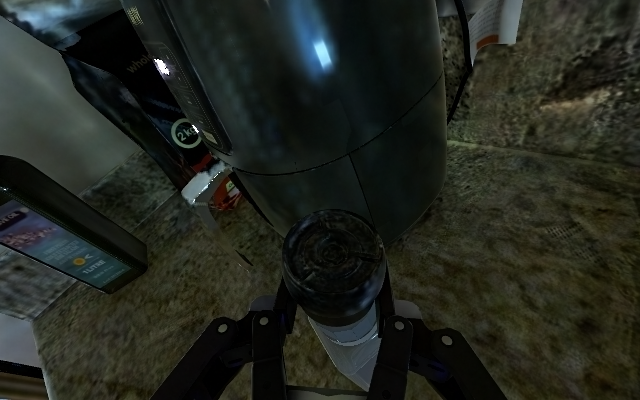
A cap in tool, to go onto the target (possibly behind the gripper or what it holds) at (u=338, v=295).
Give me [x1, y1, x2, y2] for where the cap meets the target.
[270, 200, 420, 350]
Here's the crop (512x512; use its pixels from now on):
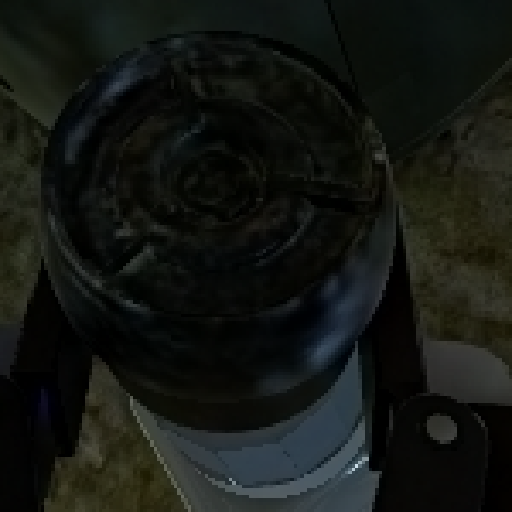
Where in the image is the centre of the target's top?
(235, 327)
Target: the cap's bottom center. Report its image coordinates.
(225, 295)
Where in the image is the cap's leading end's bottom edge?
(231, 436)
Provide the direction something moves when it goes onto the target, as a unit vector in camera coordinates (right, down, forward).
[0.30, 0.64, 0.70]
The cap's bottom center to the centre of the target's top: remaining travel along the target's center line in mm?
5.7 mm
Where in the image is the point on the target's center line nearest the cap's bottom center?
(226, 314)
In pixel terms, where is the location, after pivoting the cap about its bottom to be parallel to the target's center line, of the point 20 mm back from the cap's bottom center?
(192, 243)
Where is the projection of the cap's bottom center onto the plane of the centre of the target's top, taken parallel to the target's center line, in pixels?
(233, 308)
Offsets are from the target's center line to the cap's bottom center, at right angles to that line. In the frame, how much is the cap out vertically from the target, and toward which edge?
3.4 mm, toward the top edge
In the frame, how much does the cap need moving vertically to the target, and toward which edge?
3.4 mm, toward the bottom edge
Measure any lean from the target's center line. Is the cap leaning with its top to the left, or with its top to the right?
Top to the right
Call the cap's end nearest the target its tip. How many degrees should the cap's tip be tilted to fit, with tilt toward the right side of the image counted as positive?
13°
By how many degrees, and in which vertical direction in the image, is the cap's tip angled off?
2° down
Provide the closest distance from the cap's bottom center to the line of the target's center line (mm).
3.4
